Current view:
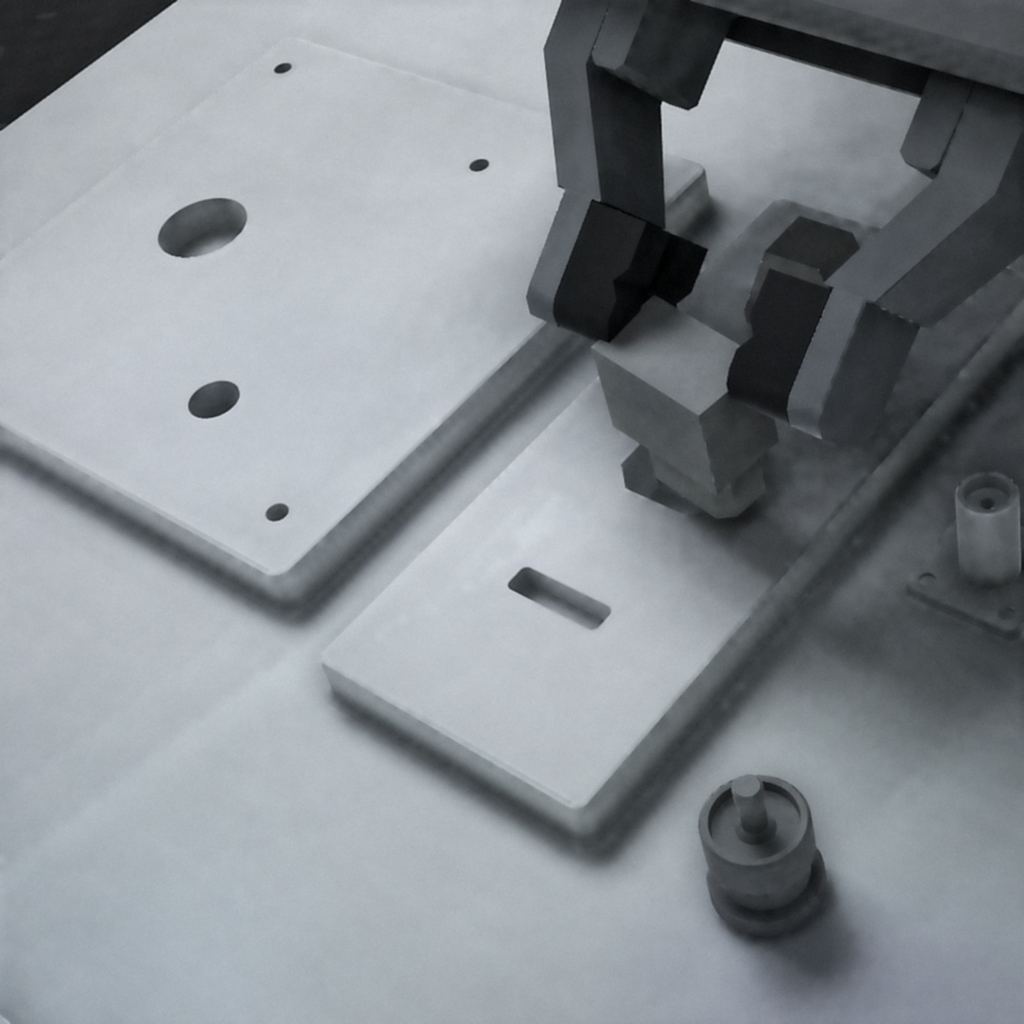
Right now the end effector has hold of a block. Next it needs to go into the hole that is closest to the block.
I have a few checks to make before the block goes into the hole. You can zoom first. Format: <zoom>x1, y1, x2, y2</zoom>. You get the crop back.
<zoom>440, 250, 870, 680</zoom>
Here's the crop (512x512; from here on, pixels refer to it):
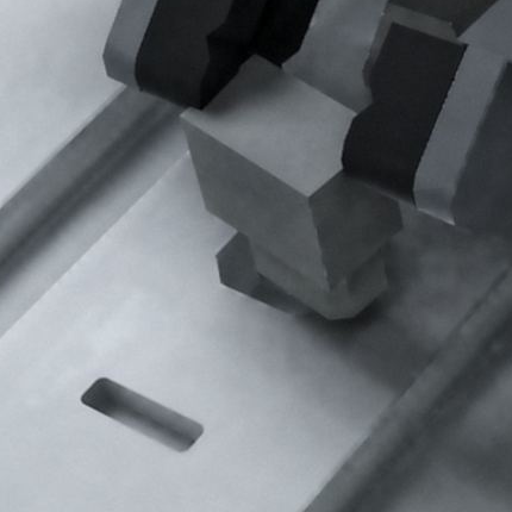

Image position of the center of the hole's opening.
x=281, y=272

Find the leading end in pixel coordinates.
x=316, y=274

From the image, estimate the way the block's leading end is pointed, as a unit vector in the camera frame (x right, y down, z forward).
[0.23, 0.63, 0.74]

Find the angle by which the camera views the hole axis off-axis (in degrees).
45

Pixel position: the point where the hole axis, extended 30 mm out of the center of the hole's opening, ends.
x=242, y=91

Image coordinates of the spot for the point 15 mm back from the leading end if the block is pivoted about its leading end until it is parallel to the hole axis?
x=298, y=185

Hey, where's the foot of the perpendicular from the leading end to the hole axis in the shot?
x=275, y=248

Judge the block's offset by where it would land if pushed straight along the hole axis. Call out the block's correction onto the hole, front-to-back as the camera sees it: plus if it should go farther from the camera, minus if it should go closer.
+5.9 mm

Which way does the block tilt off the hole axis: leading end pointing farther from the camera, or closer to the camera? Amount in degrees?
3° farther

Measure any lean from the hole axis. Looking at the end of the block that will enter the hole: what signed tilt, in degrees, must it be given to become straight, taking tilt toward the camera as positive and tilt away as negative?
3°

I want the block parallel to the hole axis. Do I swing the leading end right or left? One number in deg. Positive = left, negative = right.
1
